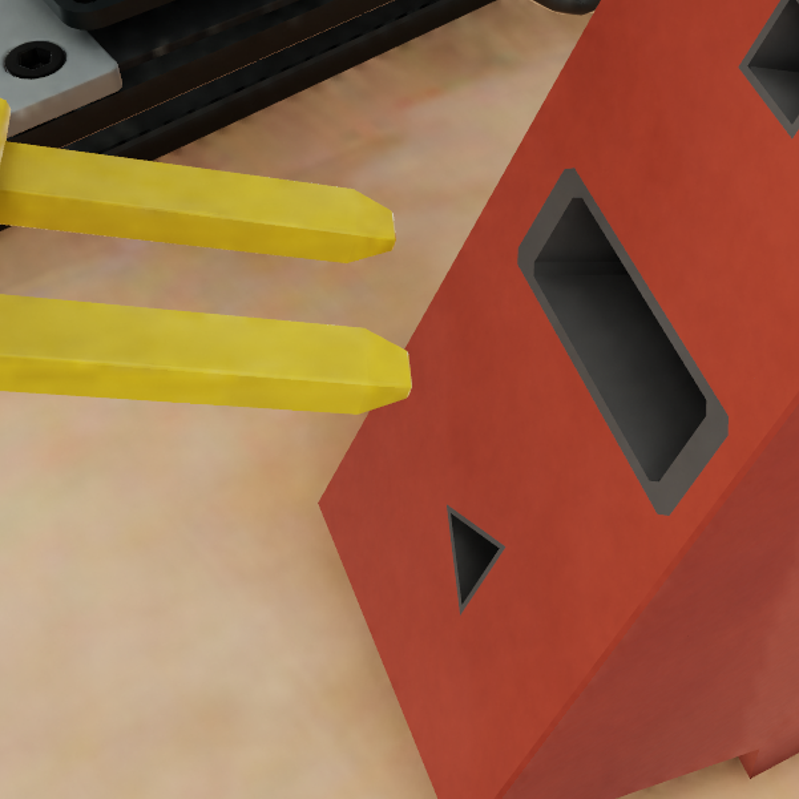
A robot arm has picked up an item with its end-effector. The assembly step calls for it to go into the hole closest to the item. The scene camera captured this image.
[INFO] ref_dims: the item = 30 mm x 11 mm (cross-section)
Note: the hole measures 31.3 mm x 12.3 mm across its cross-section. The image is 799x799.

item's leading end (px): (400,298)
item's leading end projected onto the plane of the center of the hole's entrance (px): (638,292)
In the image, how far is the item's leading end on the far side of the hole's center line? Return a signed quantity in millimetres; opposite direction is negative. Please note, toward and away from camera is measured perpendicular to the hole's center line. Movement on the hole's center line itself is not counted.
-4.2
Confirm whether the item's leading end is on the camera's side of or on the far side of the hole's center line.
camera's side
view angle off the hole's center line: 52°
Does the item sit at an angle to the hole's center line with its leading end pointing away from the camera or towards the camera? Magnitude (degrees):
17° towards
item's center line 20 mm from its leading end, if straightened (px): (175,304)
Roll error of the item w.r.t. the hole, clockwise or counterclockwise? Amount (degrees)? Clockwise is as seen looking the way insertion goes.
3° counterclockwise
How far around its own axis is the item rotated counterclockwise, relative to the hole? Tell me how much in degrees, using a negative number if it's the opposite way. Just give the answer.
3
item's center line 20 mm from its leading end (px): (159,273)
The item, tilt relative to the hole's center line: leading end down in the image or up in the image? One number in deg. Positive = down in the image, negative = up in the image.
8
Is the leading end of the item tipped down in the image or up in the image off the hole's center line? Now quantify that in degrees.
8° down
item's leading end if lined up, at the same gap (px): (377,346)
